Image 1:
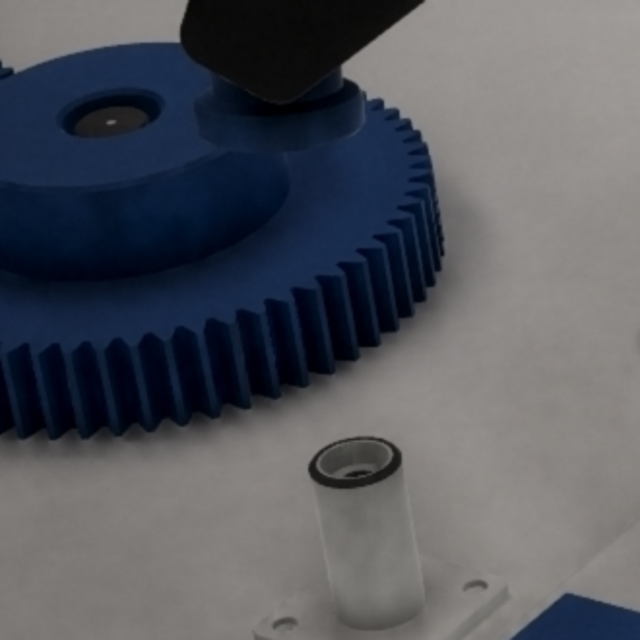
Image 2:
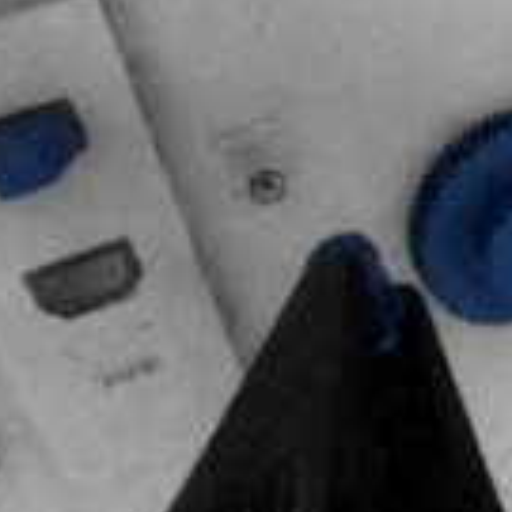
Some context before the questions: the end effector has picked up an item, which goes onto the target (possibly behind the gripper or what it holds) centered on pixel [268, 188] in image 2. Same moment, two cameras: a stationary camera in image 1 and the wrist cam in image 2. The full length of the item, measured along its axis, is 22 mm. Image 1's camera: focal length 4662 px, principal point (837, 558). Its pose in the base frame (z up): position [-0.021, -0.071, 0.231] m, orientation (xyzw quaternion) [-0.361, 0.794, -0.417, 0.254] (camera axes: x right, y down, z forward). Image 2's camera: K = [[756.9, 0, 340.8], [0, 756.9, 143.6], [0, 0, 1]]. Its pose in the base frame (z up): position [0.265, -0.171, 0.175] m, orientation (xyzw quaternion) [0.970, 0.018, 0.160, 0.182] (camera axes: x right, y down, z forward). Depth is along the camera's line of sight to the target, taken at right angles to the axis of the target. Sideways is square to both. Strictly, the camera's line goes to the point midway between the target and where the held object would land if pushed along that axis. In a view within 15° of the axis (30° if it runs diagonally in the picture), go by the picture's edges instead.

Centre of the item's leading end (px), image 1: (281, 131)
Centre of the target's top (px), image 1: (354, 458)
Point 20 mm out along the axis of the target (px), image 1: (318, 261)
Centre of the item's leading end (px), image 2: (338, 261)
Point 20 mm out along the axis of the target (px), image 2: (290, 229)
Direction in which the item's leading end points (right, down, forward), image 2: [-0.38, -0.50, 0.77]
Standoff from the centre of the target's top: 29 mm
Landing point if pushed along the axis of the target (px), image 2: (299, 197)
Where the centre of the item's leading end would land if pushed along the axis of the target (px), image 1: (333, 419)
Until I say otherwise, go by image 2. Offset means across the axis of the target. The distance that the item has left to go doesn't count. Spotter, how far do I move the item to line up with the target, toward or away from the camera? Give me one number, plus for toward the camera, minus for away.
+6 mm
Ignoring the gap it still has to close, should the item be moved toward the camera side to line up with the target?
Yes
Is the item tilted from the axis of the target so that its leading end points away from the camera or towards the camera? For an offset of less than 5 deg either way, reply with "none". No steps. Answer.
Towards
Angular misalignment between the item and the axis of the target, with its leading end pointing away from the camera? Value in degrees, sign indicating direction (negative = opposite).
-11
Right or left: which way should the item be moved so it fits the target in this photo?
left
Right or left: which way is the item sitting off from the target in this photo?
right
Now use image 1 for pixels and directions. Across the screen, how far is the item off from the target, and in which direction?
1 mm to the left
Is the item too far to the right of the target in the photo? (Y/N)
N
